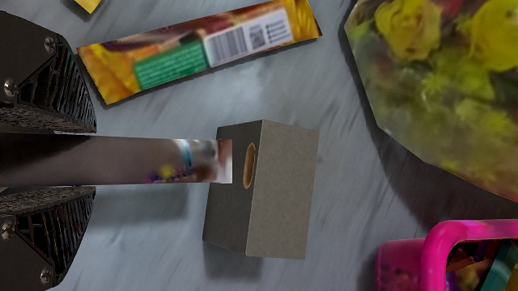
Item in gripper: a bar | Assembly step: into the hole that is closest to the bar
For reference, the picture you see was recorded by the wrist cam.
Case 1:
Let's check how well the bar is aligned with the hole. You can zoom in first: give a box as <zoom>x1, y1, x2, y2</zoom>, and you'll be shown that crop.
<zoom>30, 0, 320, 290</zoom>
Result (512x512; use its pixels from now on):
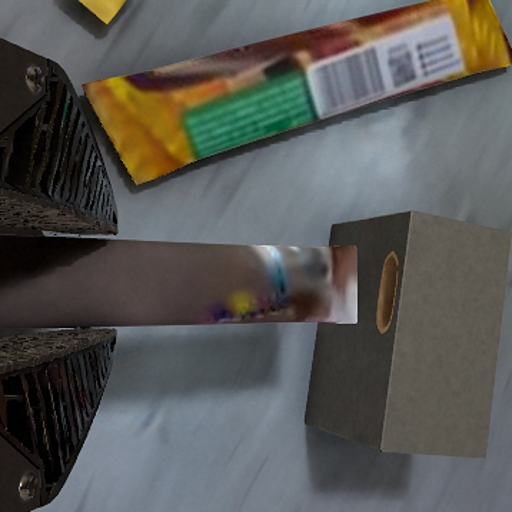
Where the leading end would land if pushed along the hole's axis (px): (410, 293)
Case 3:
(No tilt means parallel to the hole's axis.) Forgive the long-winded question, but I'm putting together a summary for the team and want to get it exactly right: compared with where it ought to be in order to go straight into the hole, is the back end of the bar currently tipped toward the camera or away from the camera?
Toward
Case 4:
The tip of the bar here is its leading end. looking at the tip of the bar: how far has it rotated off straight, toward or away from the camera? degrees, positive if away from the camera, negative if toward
+10°
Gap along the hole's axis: 17.6 mm
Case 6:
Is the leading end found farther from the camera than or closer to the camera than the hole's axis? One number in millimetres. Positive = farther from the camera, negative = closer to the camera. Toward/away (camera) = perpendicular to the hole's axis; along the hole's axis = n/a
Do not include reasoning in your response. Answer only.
-14.6
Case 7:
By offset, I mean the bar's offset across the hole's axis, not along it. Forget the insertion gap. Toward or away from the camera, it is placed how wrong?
Too much toward the camera
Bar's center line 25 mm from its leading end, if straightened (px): (274, 270)
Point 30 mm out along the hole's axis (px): (297, 277)
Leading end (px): (357, 284)
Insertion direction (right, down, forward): [0.87, 0.17, 0.47]
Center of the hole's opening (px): (387, 292)
